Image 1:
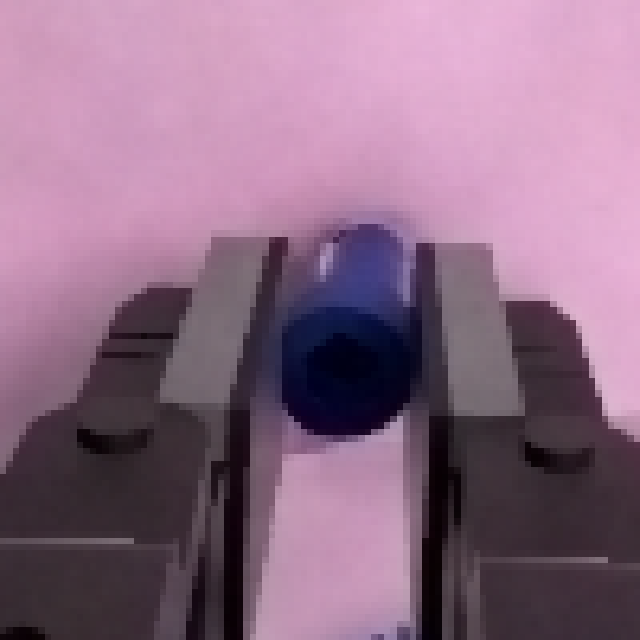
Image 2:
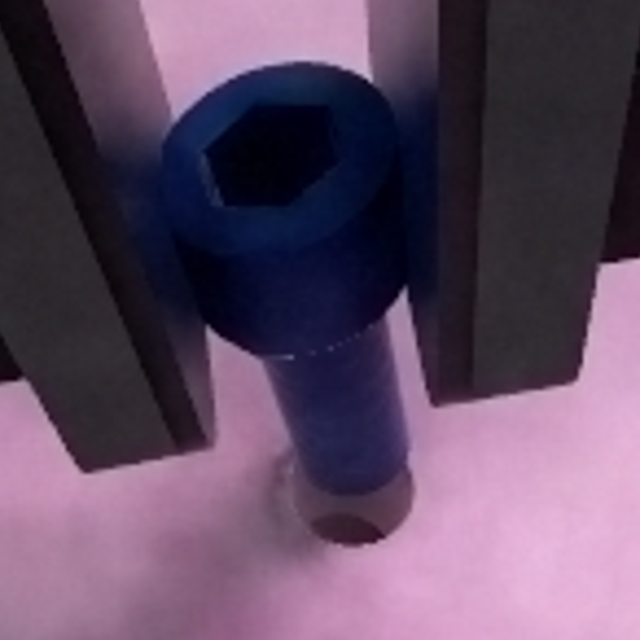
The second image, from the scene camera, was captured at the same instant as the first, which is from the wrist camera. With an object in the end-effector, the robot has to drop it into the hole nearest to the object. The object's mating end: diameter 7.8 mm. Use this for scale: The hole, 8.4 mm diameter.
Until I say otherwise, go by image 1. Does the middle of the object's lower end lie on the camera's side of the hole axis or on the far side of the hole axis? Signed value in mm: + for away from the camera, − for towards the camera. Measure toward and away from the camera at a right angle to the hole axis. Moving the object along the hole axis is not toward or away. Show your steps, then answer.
Image 1: leading end at [369, 258], hole at [363, 263]
Image 2: leading end at [354, 450], hole at [351, 488]
Let g be the gap along the axis, d the offset away from image 1's camera, and s the offset to the right in image 1
s ≈ 0.7 mm
In image 1 it looks -0.3 mm out along the axis: 0.47 g + 0.88 d = -0.3
In image 2 it looks 2.6 mm out along the axis: 0.46 g - 0.76 d + 0.46 s = 2.6
Solving: g = 2.3 mm, d = -1.6 mm
So: -1.6
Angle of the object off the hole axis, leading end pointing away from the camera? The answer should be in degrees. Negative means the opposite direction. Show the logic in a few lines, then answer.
Leading end at [369, 258]
20 mm back along its center line: [350, 341]
If it were straight, that would be at [396, 360]
The difference has a component of 27.8 px towards the camera
At about 9.91 px/mm, that's 27.8 / 9.91 = 2.8 mm
Its tail end leans asin(2.8 / 20) = 8° that way, so its leading end points away from the camera
So: 8
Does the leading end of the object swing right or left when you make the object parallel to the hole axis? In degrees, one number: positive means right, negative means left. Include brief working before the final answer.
Leading end at [369, 258]
20 mm back along its center line: [350, 341]
If it were straight, that would be at [396, 360]
The difference has a component of 40.3 px left
At about 11.2 px/mm, that's 40.3 / 11.2 = 3.6 mm
Its tail end leans asin(3.6 / 20) = 10° that way, so its leading end points right
So: -10
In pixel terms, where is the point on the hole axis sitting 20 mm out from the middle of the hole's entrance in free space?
[389, 364]
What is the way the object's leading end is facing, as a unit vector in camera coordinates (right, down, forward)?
[0.07, -0.16, 0.98]
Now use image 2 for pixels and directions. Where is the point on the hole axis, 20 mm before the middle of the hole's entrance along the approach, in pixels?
[378, 316]
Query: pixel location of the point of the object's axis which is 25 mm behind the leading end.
[278, 180]
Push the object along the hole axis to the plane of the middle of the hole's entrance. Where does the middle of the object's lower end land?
[352, 466]
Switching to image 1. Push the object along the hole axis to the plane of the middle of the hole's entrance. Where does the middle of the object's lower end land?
[367, 248]
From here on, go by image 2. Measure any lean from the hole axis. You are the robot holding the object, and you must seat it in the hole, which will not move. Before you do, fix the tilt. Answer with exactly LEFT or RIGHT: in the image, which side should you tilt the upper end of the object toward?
RIGHT
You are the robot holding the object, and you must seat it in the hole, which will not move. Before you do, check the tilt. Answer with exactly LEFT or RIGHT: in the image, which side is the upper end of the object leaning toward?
LEFT
